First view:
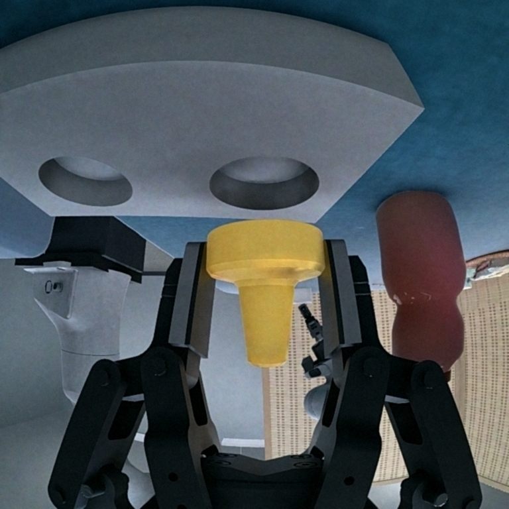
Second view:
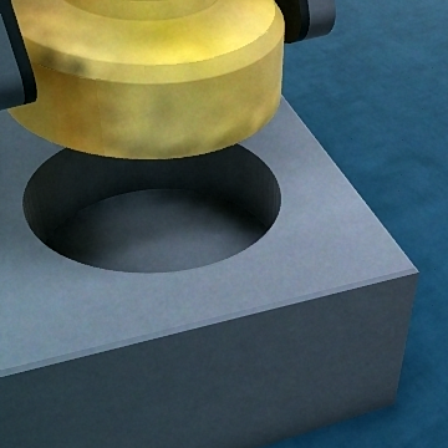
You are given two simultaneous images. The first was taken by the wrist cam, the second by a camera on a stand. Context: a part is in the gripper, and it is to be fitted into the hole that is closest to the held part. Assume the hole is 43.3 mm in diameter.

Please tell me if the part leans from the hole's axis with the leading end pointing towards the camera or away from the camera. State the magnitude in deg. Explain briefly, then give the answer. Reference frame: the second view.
If it were straight, the part would be seen about 62° from end-on
It's seen about 59° from end-on
Its back end leans 62 - 59 = 3° towards the camera, so its leading end points away from the camera
Answer: Away, 3°

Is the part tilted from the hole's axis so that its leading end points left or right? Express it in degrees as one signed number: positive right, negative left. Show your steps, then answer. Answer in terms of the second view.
Leading end at (146, 86)
10 mm back along its center line: (143, 27)
If it were straight, that would be at (141, 25)
The difference has a component of 1.8 px right
At about 7.03 px/mm, that's 1.8 / 7.03 = 0.3 mm
Its back end leans asin(0.3 / 10) = 2° that way, so its leading end points left
Answer: -2
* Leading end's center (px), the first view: (265, 237)
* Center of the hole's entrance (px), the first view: (264, 187)
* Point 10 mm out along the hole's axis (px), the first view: (265, 211)
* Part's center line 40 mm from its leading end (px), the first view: (266, 348)
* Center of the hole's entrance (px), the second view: (157, 191)
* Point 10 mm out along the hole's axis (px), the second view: (152, 142)
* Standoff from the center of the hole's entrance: 20.3 mm
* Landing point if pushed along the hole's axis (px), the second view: (156, 192)
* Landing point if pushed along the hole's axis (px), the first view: (264, 188)
